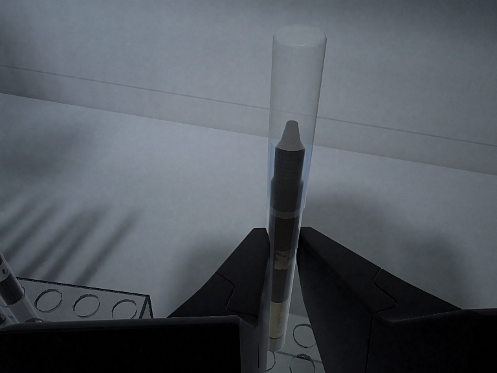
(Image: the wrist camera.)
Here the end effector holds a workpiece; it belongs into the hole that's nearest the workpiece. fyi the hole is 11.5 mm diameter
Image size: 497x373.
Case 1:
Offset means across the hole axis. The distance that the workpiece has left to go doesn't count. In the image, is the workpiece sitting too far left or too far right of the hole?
Right
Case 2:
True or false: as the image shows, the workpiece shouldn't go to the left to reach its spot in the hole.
False
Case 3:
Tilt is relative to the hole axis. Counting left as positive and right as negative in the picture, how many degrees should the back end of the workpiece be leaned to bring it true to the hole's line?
-5°
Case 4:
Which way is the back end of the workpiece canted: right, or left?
It's canted left.
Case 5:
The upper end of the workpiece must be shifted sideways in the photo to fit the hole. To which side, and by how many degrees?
Right, 5°
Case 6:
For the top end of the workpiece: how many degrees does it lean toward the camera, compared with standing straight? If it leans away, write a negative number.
+2°
